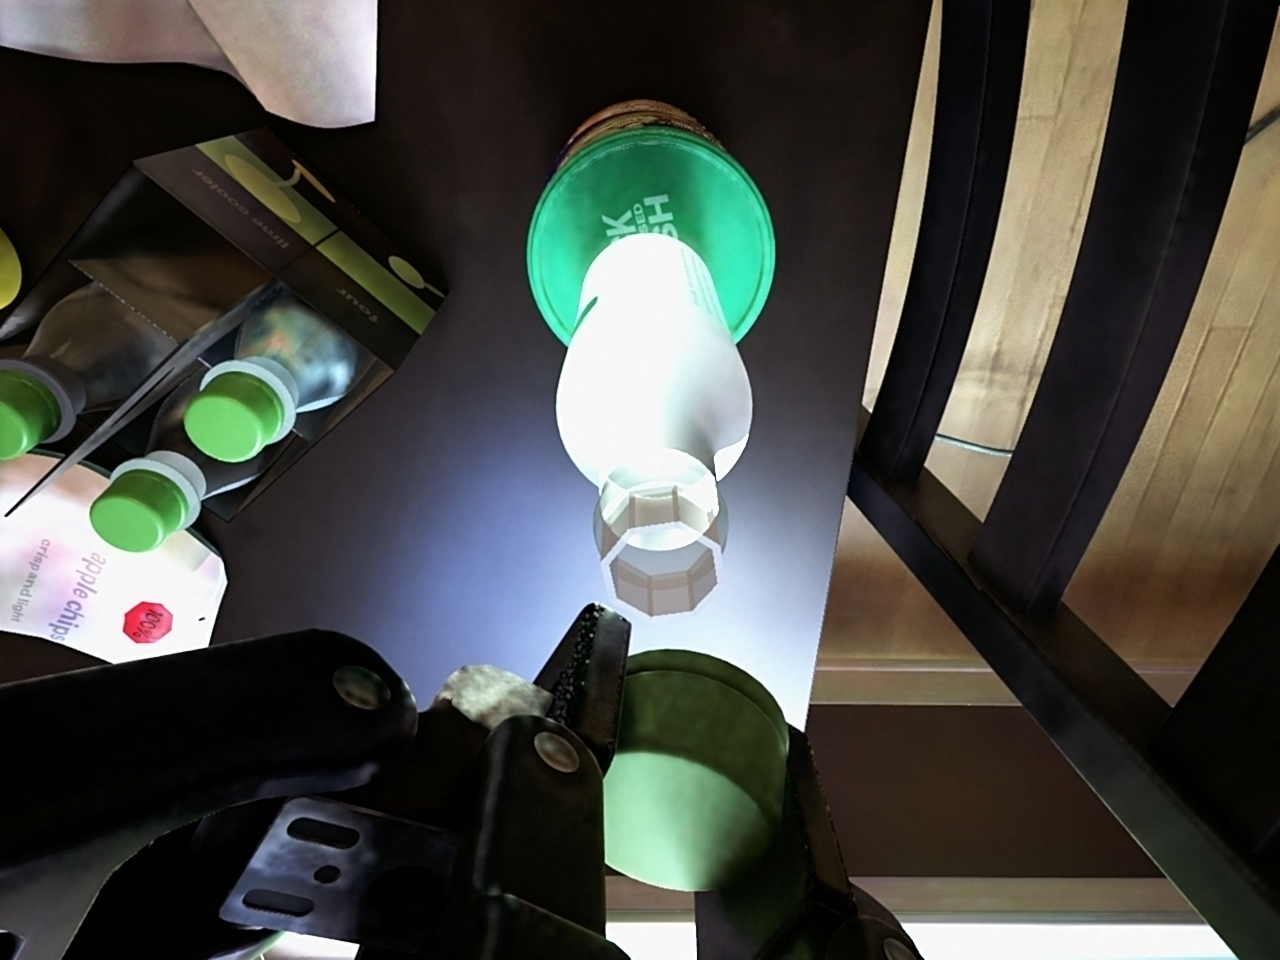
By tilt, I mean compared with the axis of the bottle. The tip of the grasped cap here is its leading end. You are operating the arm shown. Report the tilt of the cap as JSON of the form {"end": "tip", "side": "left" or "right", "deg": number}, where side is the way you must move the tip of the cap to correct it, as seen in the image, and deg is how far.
{"end": "tip", "side": "left", "deg": 13}
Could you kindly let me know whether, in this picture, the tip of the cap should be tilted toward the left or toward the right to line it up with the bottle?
The tip should be tilted toward the left.
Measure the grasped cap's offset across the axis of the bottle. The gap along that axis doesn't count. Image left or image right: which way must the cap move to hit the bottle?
Image left
